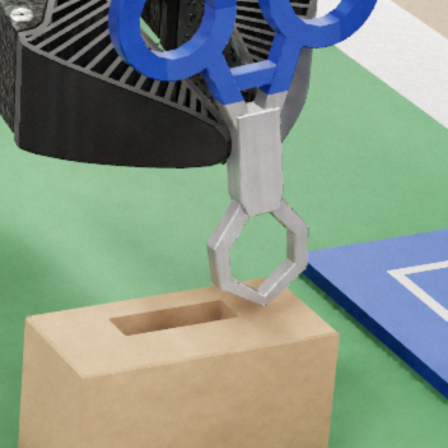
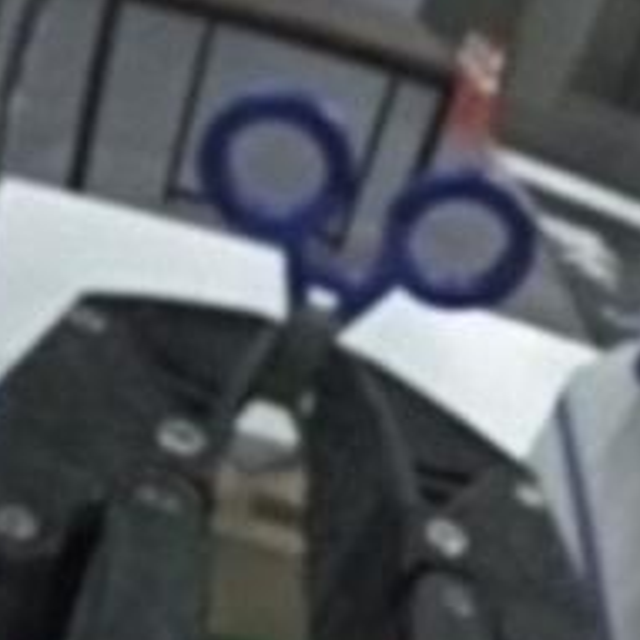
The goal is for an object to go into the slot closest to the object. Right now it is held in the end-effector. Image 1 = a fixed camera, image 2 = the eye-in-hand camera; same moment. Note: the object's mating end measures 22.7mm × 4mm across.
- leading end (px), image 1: [260, 303]
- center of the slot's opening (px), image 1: [173, 317]
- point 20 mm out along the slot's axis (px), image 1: [180, 233]
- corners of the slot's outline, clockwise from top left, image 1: [107, 318], [220, 299], [239, 317], [125, 336]
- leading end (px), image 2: [242, 468]
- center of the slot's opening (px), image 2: [310, 520]
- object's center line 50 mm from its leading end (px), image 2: [328, 289]
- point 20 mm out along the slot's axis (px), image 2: [339, 453]
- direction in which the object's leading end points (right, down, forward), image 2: [-0.34, 0.73, 0.59]
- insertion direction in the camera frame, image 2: [-0.26, 0.81, 0.52]
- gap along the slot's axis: 4 mm
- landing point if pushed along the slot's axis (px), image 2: [238, 480]
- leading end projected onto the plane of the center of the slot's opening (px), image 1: [259, 318]

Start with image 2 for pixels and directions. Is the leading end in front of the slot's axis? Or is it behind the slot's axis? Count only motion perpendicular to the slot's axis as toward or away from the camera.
behind

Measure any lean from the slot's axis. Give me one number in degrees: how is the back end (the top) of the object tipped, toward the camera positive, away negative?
+4°

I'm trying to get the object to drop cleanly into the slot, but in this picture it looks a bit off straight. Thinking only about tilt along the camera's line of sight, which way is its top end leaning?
Toward the camera

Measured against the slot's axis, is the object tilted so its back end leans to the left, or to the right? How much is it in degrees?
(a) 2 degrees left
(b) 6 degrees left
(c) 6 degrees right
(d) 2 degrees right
c

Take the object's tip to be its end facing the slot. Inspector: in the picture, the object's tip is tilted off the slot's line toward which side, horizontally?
Left

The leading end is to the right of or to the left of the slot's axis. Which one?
left

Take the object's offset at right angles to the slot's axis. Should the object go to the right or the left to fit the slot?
It should go to the right.

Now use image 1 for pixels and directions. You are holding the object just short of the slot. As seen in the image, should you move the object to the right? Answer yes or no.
No

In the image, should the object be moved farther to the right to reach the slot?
No
